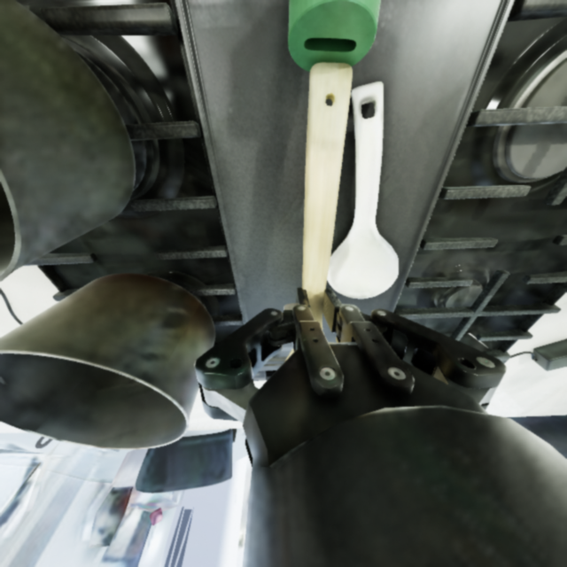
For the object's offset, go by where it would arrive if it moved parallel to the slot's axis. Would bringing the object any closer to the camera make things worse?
No
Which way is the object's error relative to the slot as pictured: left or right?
Right
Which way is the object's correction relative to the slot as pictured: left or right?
Left
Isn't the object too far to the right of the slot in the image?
Yes
